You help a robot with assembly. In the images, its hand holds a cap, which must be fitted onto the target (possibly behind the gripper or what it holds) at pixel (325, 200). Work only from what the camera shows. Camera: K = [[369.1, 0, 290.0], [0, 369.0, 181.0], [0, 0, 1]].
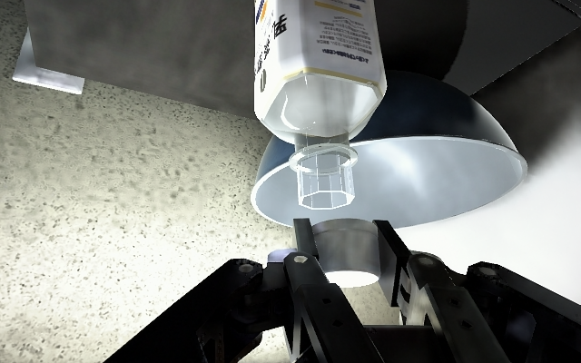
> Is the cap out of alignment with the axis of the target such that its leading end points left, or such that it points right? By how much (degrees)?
right, 1.0°
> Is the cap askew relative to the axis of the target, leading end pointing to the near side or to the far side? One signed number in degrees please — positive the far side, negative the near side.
6.8
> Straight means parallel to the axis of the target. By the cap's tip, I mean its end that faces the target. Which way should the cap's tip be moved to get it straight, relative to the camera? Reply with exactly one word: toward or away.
toward
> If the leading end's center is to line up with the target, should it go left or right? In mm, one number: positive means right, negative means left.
-6.0
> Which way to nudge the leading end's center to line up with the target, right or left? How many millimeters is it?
left, 6.0 mm
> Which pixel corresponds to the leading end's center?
(341, 231)
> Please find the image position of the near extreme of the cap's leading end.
(341, 217)
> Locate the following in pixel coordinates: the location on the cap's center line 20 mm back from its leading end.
(344, 276)
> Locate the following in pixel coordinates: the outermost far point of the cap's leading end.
(342, 243)
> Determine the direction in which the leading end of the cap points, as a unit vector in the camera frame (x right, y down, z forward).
[0.00, -0.87, 0.49]
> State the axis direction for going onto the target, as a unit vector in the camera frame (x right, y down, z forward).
[-0.03, -0.92, 0.38]
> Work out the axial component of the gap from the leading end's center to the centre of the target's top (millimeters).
14.5 mm
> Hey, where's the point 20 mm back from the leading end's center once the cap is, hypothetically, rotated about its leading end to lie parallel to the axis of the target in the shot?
(345, 277)
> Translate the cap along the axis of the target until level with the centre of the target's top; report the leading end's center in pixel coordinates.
(339, 201)
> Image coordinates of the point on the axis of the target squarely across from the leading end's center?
(328, 231)
